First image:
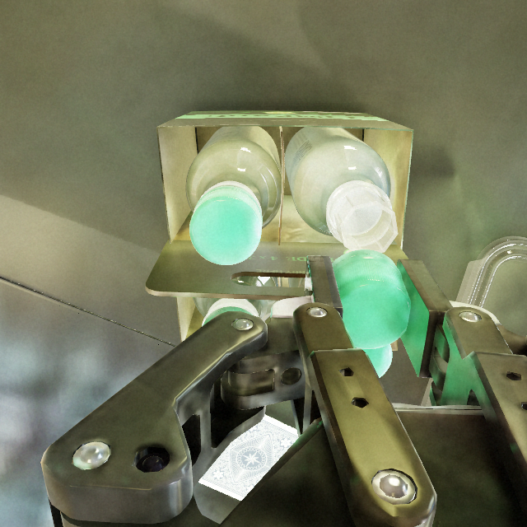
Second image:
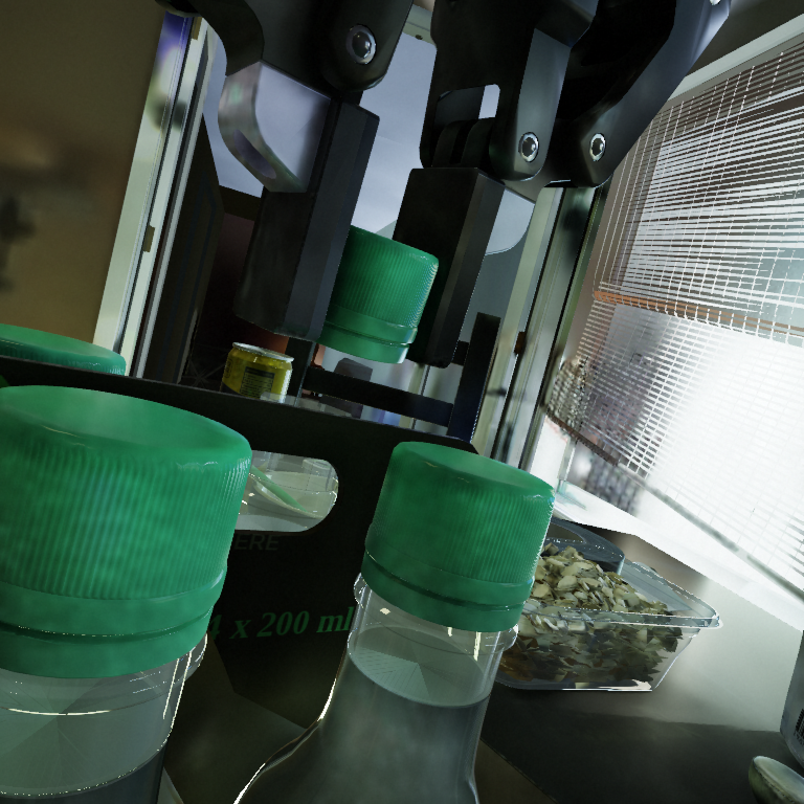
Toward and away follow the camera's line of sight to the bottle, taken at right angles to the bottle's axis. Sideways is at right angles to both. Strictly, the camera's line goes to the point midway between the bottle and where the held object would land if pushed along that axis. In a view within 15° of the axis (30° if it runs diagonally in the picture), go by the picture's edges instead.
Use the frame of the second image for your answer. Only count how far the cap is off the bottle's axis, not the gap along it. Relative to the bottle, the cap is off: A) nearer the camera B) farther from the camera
A
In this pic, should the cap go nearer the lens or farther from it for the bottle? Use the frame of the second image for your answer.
Farther
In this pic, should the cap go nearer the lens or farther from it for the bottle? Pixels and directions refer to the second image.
Farther
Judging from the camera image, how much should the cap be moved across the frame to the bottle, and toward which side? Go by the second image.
3 mm toward the left
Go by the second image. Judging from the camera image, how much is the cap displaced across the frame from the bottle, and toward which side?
3 mm toward the right
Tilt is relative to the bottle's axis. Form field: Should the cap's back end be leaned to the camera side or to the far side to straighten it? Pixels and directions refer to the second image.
The back end should be leaned 9° to the far side.
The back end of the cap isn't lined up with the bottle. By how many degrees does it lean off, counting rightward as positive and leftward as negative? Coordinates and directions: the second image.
+3°
